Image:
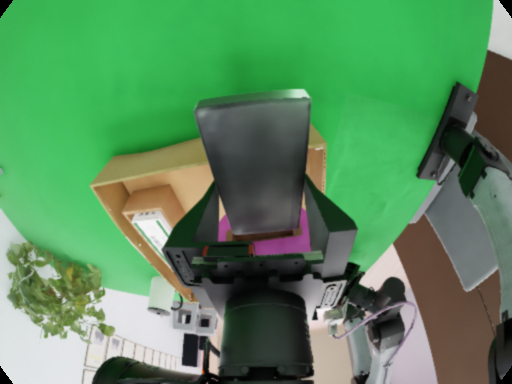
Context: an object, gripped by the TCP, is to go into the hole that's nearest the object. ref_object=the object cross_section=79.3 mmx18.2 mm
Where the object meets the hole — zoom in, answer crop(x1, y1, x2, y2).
crop(130, 70, 370, 310)
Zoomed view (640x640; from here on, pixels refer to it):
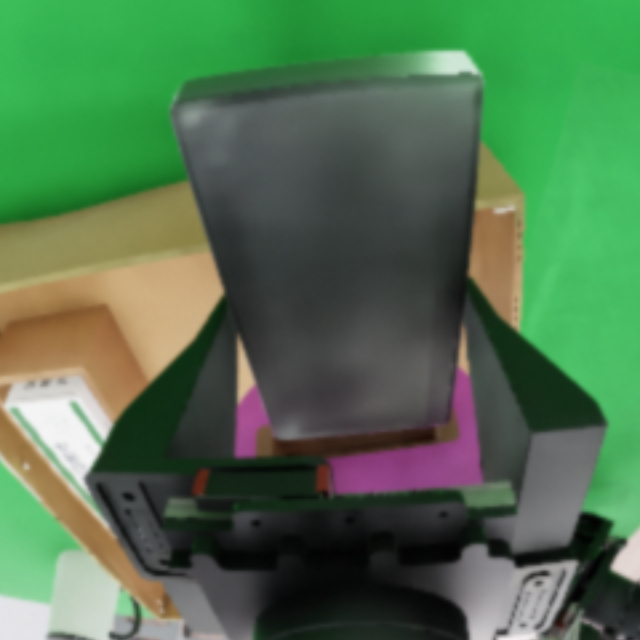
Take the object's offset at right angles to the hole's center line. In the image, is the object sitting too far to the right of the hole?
Yes
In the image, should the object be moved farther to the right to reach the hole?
No
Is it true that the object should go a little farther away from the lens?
Yes
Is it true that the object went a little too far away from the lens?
No
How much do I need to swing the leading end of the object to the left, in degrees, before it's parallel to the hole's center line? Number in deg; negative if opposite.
-2
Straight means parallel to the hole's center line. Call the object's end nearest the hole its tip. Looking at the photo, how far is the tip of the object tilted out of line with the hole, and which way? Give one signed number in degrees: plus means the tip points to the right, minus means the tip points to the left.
-2°
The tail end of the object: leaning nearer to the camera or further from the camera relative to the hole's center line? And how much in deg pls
nearer, 7°
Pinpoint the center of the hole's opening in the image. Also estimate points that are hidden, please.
[355, 434]
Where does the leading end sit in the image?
[361, 418]
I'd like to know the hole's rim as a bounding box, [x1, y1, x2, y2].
[272, 406, 442, 461]
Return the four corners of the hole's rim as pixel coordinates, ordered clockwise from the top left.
[273, 427], [435, 406], [442, 439], [272, 461]
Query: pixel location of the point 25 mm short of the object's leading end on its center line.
[358, 387]
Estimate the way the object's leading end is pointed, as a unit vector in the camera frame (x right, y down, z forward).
[0.09, 0.65, 0.75]
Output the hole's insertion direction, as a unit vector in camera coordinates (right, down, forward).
[0.14, 0.73, 0.67]
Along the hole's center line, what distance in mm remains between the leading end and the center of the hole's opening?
18 mm
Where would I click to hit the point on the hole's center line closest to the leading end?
[350, 410]
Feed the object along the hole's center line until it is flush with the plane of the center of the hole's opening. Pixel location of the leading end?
[365, 442]
